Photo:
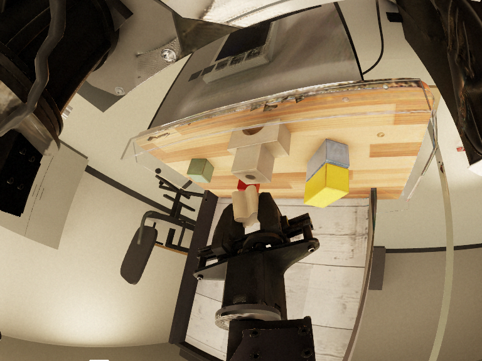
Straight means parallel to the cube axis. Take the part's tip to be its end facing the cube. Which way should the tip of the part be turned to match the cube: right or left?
Right

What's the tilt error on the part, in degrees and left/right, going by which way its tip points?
17° left

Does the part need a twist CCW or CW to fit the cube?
It needs a 7° twist CCW.

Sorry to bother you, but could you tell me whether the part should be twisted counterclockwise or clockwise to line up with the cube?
Counterclockwise

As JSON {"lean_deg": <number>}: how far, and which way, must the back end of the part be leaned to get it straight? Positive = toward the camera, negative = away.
{"lean_deg": -17}

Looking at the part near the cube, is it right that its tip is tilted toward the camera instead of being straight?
No

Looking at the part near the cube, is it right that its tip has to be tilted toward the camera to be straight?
Yes
